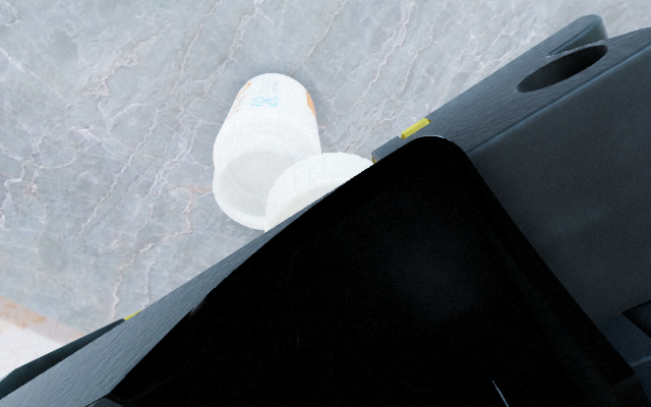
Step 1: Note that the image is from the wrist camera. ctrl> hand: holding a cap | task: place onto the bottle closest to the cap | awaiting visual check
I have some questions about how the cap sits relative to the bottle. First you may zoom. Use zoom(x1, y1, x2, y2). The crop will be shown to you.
zoom(110, 0, 510, 400)
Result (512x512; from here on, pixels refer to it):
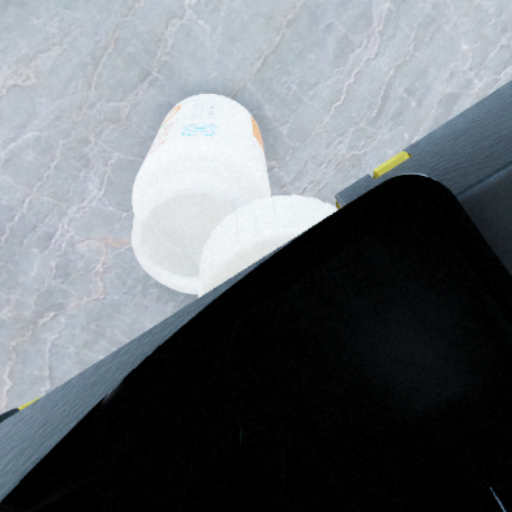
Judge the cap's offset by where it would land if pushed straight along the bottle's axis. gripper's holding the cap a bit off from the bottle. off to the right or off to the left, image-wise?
to the right
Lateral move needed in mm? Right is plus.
-22.3 mm
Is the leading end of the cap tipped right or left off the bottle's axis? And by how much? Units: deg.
1° left
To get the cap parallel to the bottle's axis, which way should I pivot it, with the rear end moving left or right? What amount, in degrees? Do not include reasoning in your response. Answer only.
1° left
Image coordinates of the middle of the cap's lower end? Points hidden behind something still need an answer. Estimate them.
(283, 268)
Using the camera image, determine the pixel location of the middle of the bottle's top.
(198, 245)
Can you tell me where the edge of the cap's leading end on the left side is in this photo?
(200, 271)
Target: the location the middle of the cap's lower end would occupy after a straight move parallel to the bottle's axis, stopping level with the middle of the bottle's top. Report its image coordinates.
(278, 241)
